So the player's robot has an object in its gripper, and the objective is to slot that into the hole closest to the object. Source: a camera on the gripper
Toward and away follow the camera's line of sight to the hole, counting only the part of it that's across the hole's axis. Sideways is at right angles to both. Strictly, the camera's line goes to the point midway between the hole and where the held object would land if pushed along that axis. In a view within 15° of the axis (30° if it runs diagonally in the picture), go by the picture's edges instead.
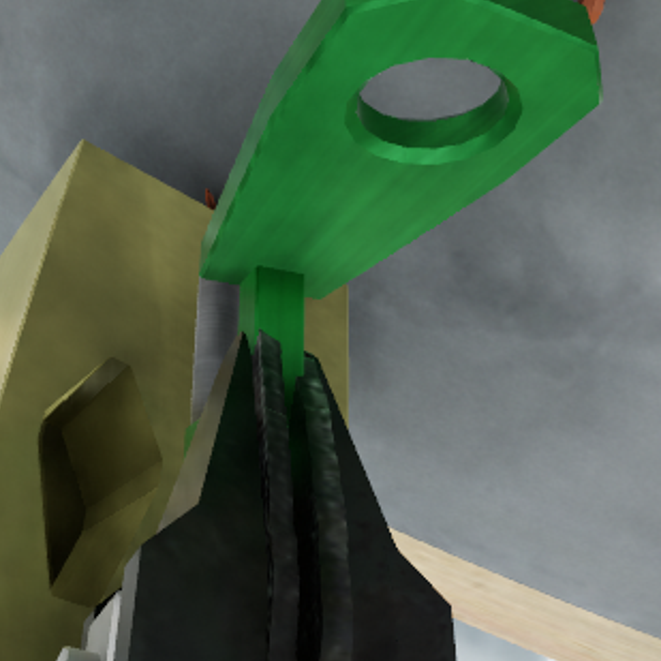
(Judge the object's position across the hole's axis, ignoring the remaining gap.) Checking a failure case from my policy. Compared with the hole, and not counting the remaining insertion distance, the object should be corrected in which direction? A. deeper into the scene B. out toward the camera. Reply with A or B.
B

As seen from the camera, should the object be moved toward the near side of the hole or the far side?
near

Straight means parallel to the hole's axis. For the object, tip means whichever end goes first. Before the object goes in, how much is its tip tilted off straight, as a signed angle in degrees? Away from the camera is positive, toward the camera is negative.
+19°

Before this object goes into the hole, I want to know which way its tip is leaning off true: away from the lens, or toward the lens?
Away from the lens

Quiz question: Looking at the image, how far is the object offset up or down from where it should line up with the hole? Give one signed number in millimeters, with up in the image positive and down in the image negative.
+4.2 mm

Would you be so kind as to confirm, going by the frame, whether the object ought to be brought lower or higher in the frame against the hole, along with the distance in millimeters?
Lower, 4.2 mm

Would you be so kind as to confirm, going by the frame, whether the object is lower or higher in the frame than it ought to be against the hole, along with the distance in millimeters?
Higher, 4.2 mm
